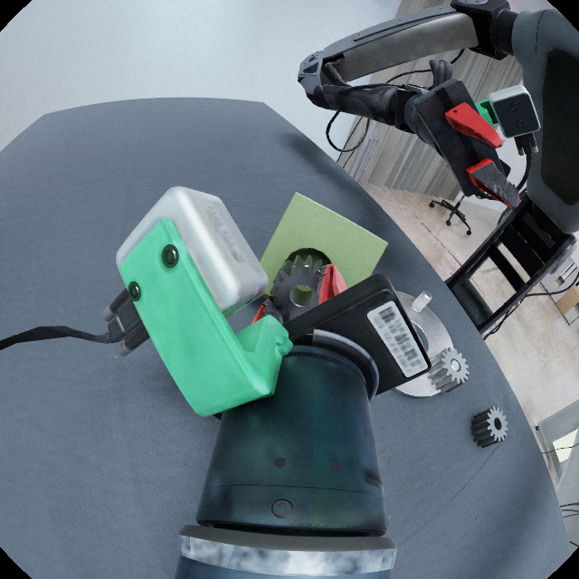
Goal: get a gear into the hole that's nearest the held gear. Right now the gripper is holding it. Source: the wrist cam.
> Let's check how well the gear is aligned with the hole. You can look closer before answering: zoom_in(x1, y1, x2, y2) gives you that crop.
zoom_in(220, 220, 340, 340)
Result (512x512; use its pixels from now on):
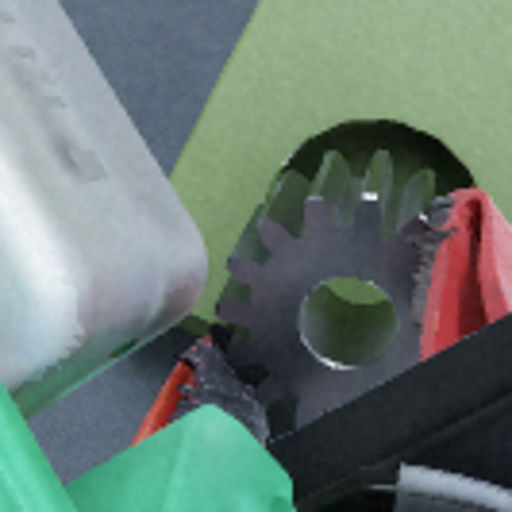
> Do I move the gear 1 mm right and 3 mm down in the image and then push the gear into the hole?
Not yet. That move goes the wrong way. Tilt the gear's rear end 2.1 degrees right and 11.0 degrees up in the image, pivoting on its leading end. Shift the gear 1 mm right and 3 mm up in the image. Then push it straight in.
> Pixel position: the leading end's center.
(363, 263)
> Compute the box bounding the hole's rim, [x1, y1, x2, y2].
[261, 120, 487, 344]
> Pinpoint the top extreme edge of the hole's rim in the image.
(374, 118)
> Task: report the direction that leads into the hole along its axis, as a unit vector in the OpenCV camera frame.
[0.11, -0.21, 0.97]
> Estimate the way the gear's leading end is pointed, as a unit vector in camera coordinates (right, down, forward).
[0.15, -0.39, 0.91]
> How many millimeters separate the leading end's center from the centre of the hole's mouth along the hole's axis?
Can't tell exactly when looking along the axis: about 12 to 35 mm. A side view would settle it.
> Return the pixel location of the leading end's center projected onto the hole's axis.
(368, 248)
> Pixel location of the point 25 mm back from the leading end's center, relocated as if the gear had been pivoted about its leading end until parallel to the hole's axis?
(354, 293)
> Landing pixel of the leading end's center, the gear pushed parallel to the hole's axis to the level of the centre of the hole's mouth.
(367, 247)
